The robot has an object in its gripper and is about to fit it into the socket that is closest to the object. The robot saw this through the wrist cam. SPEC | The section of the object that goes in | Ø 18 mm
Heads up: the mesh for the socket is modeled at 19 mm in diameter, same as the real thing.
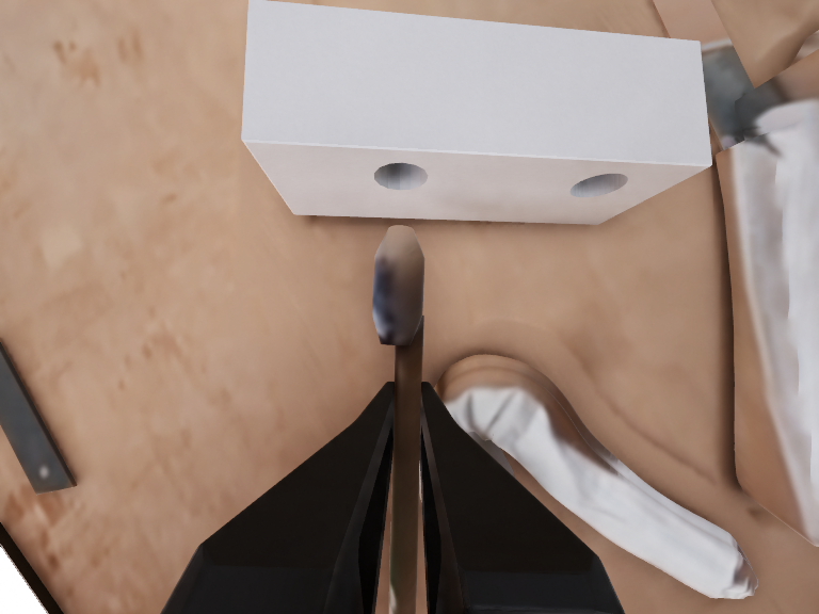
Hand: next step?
Shift the object 4 mm closer to the camera. Then guide it straight in.
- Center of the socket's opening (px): [400, 177]
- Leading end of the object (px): [400, 229]
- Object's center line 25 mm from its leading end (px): [398, 298]
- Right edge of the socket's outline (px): [428, 177]
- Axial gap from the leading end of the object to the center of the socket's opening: 17 mm
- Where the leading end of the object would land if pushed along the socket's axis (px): [400, 182]
